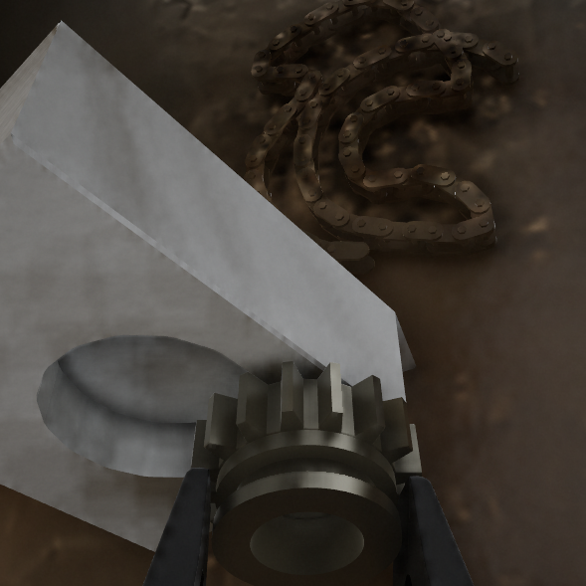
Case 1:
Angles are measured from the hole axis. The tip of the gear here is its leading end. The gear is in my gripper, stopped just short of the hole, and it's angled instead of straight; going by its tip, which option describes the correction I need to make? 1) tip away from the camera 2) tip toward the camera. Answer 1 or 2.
2

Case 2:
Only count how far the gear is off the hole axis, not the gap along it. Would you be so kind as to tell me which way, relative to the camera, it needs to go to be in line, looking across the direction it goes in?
Toward the camera

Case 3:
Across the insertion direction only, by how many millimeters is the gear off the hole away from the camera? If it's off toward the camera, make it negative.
+1.9 mm

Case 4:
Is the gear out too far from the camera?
Yes

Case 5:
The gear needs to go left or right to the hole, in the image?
Left

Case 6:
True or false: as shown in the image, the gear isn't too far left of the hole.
True

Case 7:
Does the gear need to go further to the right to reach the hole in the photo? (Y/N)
N
